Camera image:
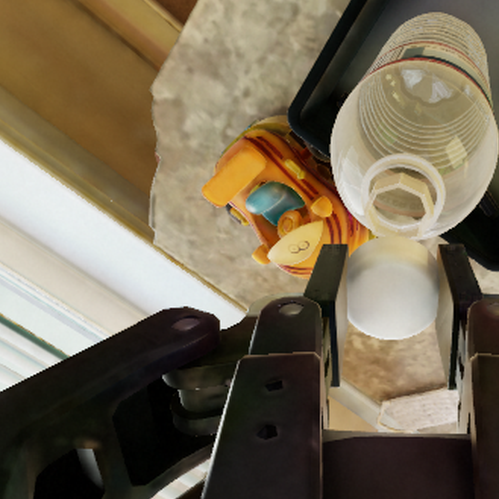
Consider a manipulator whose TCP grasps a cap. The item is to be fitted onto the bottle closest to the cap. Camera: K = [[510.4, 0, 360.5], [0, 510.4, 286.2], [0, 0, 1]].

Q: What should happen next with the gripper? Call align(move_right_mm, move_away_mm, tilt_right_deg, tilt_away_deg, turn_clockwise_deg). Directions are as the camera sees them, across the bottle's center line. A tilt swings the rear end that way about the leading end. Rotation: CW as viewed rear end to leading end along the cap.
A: align(-2.4, -4.8, -7, 5, 0)

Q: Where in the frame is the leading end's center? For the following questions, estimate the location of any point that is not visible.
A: (391, 279)

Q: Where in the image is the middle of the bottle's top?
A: (397, 215)

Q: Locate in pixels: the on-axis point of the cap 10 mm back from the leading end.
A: (391, 299)

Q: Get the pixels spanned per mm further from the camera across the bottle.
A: 2.9

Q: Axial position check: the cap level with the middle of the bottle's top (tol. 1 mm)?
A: no

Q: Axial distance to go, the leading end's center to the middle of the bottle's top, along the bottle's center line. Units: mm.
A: 27.5 mm

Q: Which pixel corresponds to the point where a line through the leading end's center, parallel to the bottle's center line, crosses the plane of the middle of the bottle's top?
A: (401, 230)
